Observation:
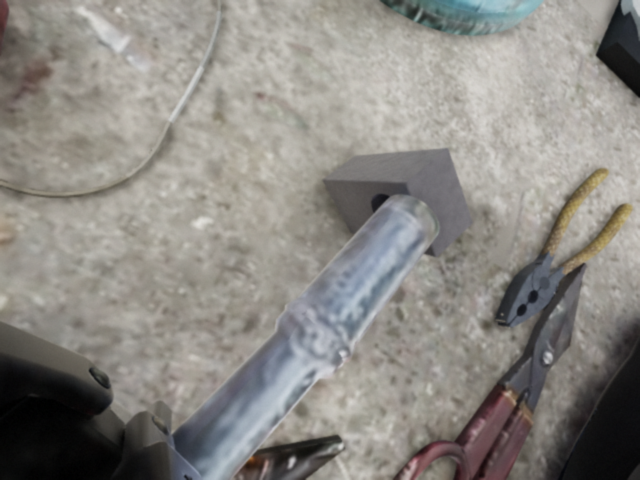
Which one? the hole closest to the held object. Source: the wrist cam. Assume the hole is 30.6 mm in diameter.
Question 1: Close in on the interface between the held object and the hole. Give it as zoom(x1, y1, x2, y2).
zoom(200, 120, 540, 460)
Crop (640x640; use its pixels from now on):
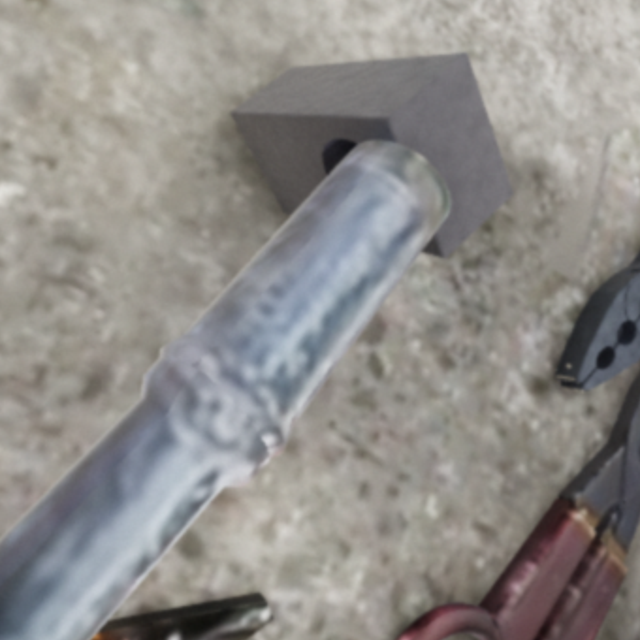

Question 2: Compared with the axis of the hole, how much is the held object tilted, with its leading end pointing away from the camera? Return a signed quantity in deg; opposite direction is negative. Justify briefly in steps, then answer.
If it were straight, the held object would be seen about 59° from end-on
It's seen about 51° from end-on
Its rear end leans 59 - 51 = 8° toward the camera, so its leading end points away from the camera
Final answer: 8

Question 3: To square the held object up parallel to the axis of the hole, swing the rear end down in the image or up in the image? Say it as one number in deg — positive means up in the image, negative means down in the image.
8

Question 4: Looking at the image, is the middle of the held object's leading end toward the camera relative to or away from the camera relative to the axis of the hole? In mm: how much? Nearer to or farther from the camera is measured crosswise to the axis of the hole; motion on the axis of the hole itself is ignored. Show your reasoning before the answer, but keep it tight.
Leading end at (395, 186), hole at (360, 182)
Gap along the axis ≈ 3.8 mm
Pushed straight in, it lands at (405, 178)
Its miss has a component of 35.6 px toward the camera
Scale that way ≈ 1.9 px/mm
Offset = 35.6 / 1.9 = 18.7 mm
Final answer: toward, 18.7 mm
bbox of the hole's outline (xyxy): [322, 138, 403, 224]
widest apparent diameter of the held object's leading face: 117 px
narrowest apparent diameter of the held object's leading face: 75 px
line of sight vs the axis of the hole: 61°
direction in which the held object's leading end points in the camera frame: [0.62, -0.65, 0.44]
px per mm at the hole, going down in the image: 3.5
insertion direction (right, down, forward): [0.75, -0.60, 0.29]
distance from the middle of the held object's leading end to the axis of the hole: 19.9 mm
